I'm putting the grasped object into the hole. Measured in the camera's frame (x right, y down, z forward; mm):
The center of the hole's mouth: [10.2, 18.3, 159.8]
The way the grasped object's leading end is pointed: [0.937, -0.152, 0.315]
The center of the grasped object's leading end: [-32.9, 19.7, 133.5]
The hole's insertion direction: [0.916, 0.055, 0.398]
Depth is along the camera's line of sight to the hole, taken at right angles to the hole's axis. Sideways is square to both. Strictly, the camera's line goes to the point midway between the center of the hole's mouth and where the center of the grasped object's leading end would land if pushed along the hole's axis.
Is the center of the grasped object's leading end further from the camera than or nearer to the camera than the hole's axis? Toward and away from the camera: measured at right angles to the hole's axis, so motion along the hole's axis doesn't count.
nearer

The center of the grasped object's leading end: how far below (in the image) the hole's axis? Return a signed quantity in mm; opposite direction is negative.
4.8

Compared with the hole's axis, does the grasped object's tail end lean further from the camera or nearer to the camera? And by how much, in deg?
further, 6°

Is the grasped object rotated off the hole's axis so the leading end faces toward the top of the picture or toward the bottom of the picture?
up
